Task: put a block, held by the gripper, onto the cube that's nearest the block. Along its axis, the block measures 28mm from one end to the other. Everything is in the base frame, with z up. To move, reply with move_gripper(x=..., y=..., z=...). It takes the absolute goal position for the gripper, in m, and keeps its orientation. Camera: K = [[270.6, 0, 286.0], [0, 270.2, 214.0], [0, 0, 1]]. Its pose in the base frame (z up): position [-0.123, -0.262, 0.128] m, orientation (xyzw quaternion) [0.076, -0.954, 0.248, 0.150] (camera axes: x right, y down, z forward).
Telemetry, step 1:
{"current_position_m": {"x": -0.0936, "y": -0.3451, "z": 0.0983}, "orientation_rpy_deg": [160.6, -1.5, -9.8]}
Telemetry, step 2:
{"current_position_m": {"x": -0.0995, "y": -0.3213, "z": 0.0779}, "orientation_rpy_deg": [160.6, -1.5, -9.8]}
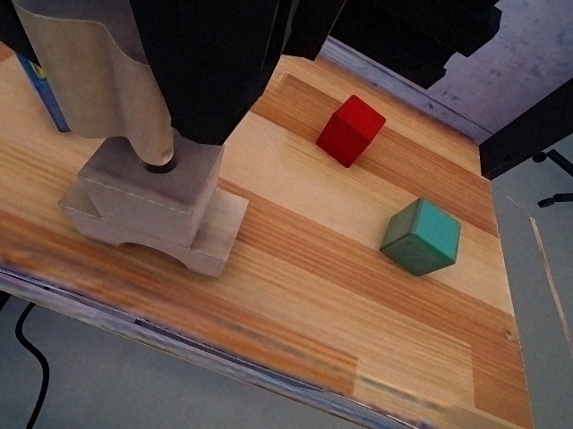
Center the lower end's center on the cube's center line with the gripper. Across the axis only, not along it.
move_gripper(x=-0.1049, y=-0.3183, z=0.0779)
